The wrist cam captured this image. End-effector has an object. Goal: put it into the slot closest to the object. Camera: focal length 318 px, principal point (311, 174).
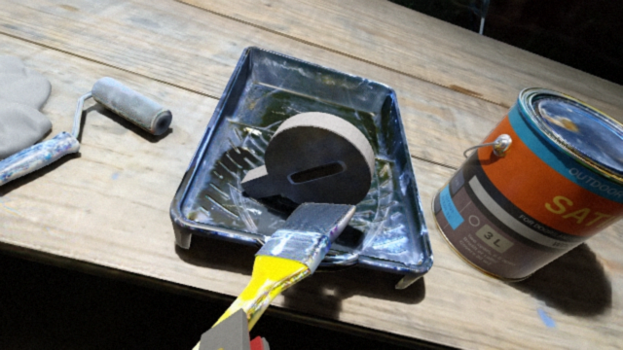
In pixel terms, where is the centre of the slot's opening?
(315, 173)
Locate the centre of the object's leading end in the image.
(328, 205)
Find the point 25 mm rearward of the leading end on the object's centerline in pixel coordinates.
(313, 224)
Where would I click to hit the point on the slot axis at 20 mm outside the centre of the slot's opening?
(308, 188)
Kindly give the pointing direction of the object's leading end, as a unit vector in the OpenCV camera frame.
[0.49, -0.50, 0.72]
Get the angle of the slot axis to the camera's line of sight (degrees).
43.7
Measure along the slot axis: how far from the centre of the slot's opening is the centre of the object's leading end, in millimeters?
27.1 mm
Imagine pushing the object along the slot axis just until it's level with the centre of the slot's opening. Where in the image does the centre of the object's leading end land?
(336, 183)
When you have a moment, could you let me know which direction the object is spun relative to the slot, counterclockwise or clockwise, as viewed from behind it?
Clockwise
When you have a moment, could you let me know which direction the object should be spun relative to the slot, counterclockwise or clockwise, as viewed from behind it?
Counterclockwise
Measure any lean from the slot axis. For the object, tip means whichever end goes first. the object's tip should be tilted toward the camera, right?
yes
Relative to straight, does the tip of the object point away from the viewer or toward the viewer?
away
